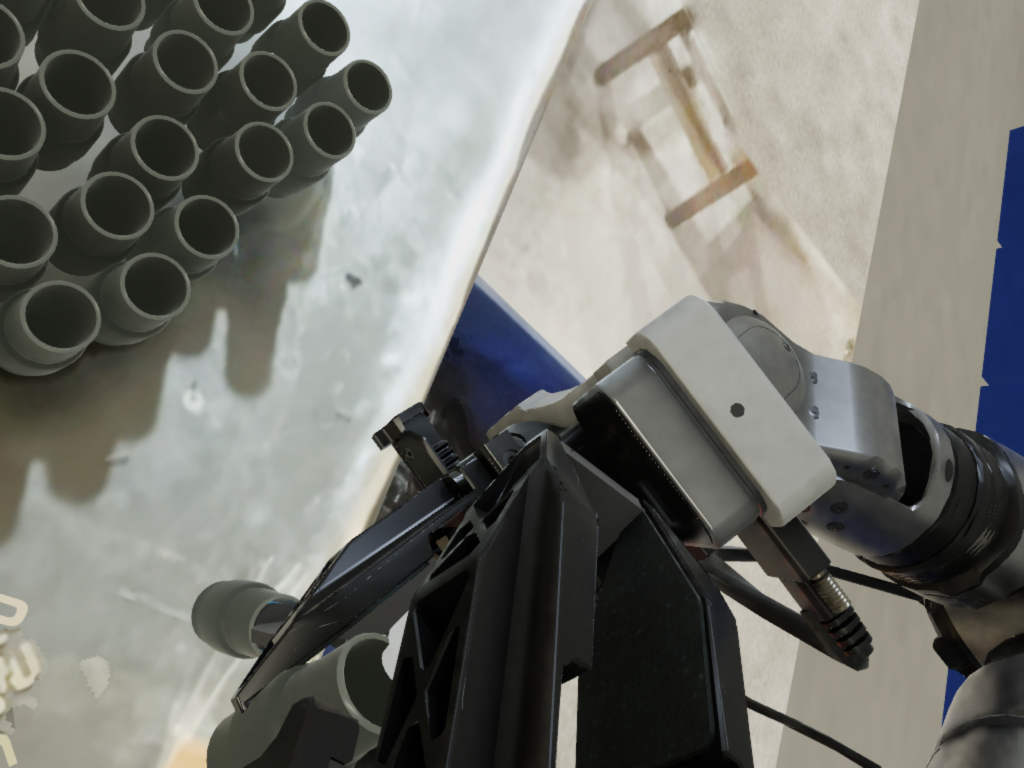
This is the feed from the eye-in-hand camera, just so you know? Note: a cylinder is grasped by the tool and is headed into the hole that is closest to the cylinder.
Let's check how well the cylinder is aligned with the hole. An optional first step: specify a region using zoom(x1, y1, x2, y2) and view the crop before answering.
zoom(310, 560, 510, 760)
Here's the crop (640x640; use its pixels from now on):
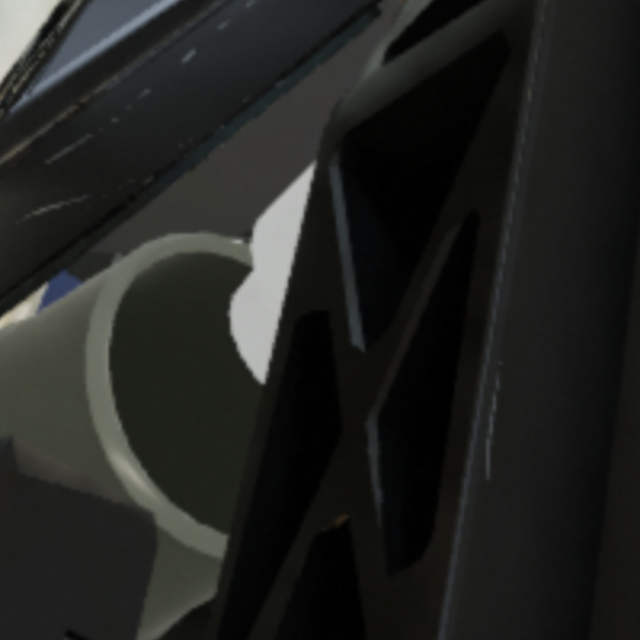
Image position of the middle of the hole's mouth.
[232, 386]
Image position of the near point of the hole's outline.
[133, 449]
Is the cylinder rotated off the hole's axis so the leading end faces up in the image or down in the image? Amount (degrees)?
down, 11°
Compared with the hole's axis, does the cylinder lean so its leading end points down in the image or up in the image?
down
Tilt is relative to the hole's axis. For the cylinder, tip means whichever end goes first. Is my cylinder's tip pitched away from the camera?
No.
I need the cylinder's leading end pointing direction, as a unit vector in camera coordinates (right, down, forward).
[-0.67, 0.70, 0.25]
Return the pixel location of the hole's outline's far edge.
[323, 329]
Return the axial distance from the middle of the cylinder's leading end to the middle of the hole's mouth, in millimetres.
4.4 mm
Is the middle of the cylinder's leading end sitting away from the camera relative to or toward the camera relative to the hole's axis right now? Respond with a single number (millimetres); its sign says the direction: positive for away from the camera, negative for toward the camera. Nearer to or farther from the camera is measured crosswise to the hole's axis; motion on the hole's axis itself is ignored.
1.7
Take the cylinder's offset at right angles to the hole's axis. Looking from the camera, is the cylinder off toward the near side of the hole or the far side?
Far side
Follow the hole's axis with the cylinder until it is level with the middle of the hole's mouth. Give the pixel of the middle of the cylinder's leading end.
[250, 374]
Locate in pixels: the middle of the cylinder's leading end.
[292, 348]
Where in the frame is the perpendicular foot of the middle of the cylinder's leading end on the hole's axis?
[275, 360]
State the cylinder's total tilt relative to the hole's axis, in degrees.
16°
